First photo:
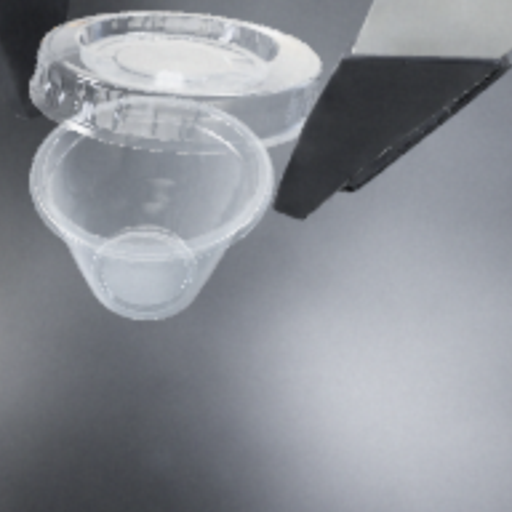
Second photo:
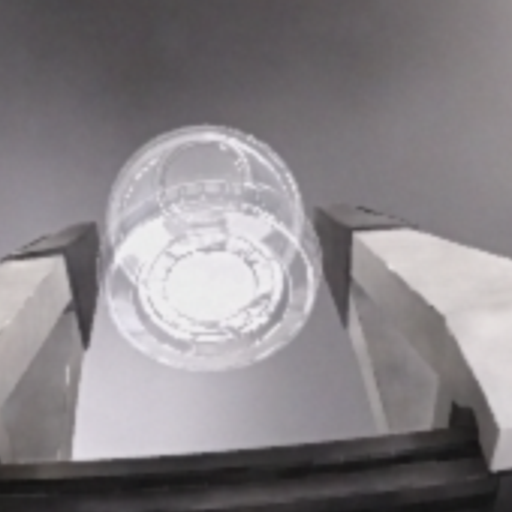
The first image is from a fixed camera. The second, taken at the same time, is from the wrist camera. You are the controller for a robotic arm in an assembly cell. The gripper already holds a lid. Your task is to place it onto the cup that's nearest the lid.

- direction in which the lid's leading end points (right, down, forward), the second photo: [-0.06, -0.58, 0.81]
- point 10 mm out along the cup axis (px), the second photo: [205, 239]
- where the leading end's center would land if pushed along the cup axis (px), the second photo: [208, 254]
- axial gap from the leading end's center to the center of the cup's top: 11.5 mm
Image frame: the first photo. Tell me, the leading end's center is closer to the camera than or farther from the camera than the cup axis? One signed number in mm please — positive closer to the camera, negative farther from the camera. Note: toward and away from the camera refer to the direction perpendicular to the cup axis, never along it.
-6.4
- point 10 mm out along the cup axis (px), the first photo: [146, 117]
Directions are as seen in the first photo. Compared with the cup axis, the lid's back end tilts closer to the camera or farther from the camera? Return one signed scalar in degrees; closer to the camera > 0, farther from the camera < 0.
-12
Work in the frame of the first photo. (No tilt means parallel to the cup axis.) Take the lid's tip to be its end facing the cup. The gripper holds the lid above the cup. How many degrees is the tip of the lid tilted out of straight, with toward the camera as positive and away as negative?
+12°
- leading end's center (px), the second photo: [209, 273]
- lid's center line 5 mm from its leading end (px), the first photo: [172, 57]
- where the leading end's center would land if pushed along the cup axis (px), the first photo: [164, 139]
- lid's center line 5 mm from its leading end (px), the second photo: [210, 287]
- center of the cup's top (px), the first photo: [145, 162]
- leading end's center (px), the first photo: [167, 87]
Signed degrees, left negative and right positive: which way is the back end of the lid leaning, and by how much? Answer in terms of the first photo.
+6°
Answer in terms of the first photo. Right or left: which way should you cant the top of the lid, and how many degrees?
Left, 6 degrees
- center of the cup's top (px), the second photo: [205, 224]
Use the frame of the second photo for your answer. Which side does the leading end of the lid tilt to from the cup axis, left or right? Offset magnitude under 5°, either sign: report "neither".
neither
